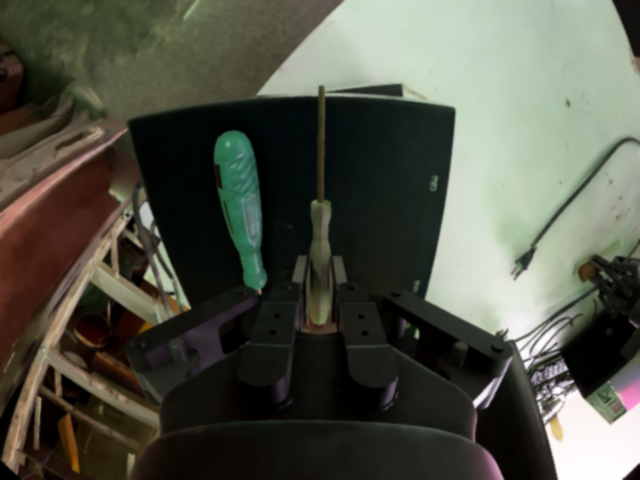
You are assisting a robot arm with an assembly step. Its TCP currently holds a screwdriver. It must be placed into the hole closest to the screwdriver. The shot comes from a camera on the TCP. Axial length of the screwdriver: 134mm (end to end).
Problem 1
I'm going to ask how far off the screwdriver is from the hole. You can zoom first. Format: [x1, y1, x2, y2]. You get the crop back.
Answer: [280, 260, 380, 360]
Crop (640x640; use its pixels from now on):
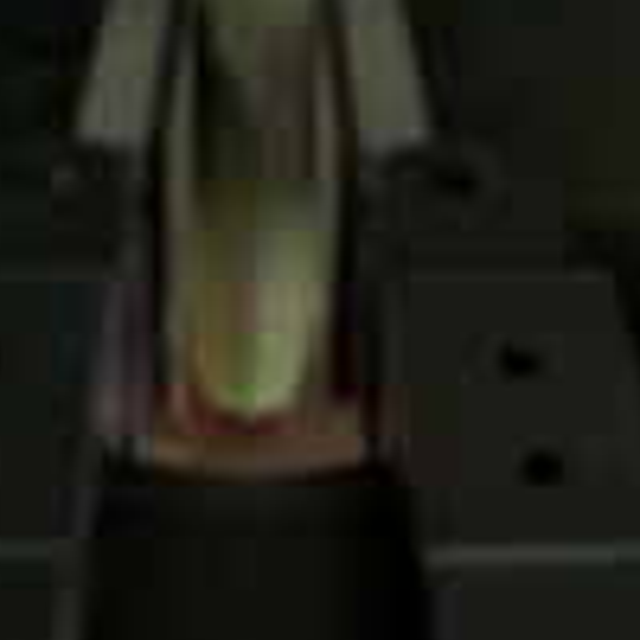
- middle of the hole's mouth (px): (233, 394)
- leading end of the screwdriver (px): (249, 379)
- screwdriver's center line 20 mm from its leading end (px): (250, 215)
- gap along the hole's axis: 3 mm
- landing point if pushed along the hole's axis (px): (249, 397)
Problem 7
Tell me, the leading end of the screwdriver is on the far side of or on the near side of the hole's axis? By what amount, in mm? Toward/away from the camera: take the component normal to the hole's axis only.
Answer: 0 mm
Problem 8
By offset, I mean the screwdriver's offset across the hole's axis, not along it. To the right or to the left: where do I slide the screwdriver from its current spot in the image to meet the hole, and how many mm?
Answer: To the left, 2 mm
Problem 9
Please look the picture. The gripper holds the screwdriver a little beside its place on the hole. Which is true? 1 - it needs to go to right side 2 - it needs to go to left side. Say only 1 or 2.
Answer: 2
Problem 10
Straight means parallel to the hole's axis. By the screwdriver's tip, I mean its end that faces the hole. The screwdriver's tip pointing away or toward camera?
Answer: toward
